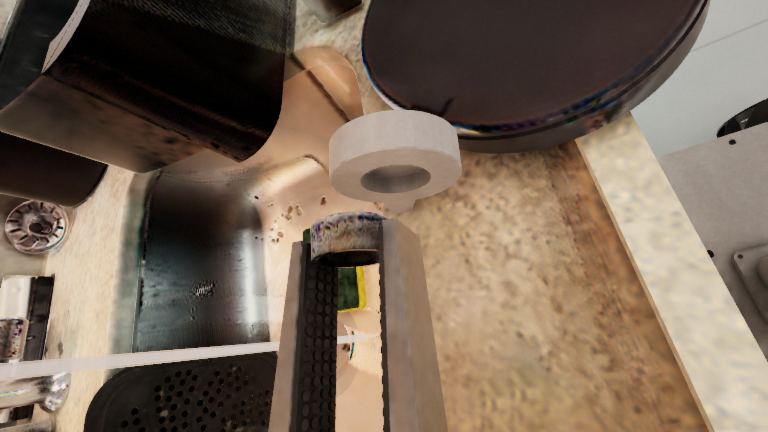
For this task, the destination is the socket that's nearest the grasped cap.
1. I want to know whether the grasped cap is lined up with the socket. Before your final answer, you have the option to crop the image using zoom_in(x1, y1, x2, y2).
zoom_in(190, 20, 550, 380)
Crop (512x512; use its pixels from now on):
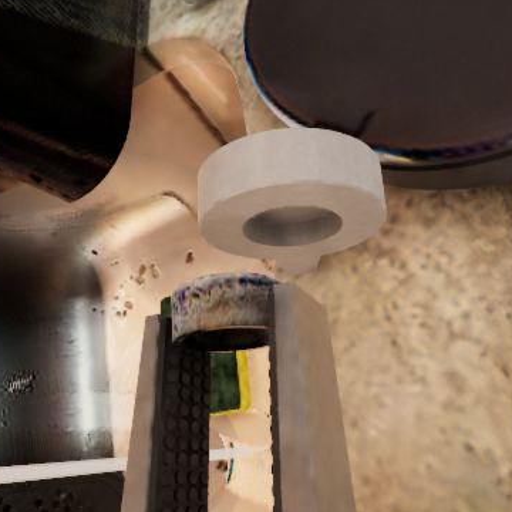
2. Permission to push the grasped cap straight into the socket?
Not yet. Move the grasped cap 18.8 mm to the right and 15.4 mm away from the viewer. Then slide it straight in.
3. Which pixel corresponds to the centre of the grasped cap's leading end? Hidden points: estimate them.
[228, 288]
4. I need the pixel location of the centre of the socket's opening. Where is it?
[292, 228]
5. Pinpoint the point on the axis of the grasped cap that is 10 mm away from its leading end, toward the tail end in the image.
[231, 326]
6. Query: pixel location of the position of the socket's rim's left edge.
[241, 230]
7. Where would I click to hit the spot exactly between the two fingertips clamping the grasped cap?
[236, 322]
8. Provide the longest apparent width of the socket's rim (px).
101 px
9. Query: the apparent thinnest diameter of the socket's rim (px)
40 px
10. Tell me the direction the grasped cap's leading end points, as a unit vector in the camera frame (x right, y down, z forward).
[-0.09, -0.95, 0.29]
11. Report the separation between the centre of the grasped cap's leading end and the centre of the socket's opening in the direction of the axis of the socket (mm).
23.0 mm
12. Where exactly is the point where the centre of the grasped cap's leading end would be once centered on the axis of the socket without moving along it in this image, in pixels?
[297, 300]
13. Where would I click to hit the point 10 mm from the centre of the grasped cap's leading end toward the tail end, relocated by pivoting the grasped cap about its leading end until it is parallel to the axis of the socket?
[229, 326]
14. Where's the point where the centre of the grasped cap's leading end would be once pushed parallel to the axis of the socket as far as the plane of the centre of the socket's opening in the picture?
[226, 208]
